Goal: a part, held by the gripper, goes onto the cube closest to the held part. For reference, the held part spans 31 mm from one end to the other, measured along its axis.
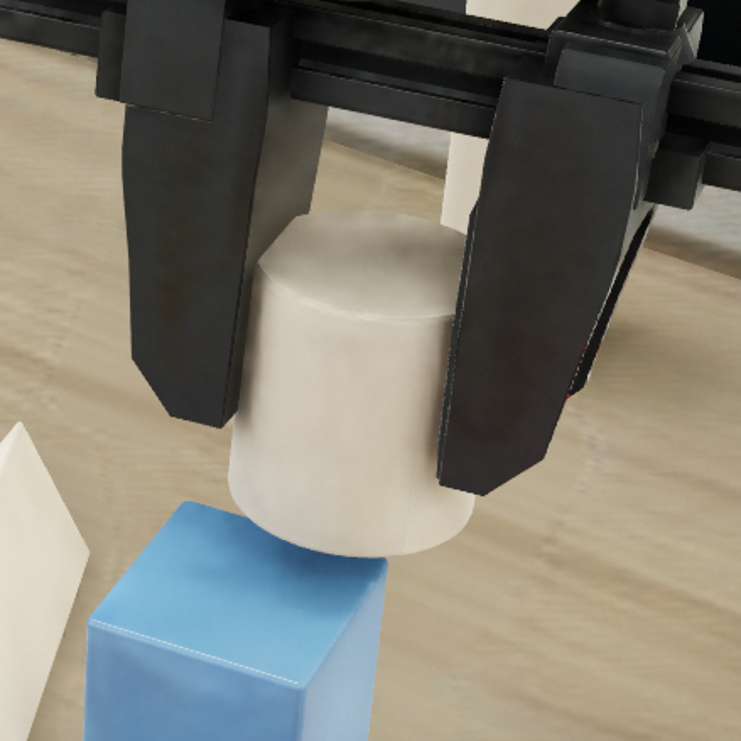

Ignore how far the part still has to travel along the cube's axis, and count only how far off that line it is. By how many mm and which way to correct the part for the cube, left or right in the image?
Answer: 11.7 mm left
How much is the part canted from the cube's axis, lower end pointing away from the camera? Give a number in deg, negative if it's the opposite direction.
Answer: -4
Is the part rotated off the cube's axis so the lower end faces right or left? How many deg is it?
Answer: left, 1°
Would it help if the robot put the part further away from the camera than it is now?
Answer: No
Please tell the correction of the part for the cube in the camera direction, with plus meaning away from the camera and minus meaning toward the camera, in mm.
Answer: -10.7 mm
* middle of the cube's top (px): (241, 587)
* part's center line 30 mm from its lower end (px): (379, 266)
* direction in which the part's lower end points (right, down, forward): [-0.07, 0.87, 0.49]
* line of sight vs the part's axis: 60°
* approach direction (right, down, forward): [-0.05, 0.84, 0.55]
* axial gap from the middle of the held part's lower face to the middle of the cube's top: 7.1 mm
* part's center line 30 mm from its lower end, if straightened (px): (372, 273)
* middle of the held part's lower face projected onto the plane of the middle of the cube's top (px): (344, 544)
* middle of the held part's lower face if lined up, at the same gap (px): (244, 537)
